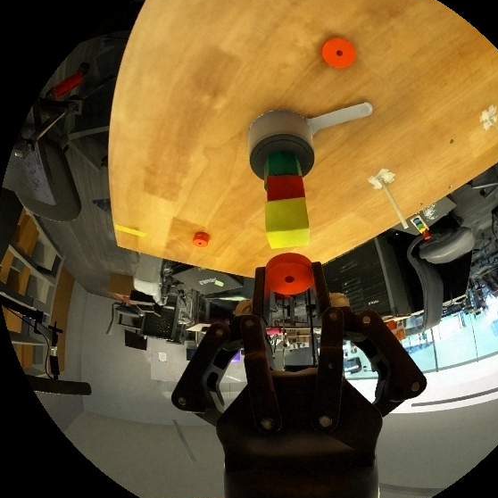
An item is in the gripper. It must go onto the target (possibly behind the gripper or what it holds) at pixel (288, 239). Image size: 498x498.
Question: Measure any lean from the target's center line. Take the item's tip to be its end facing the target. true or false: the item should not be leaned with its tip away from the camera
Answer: true
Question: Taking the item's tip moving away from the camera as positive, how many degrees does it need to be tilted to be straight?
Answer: -21°
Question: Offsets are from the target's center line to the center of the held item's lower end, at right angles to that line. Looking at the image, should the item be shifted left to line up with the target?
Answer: No
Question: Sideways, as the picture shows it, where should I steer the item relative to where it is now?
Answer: Further right
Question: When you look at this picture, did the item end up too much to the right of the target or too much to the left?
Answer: left
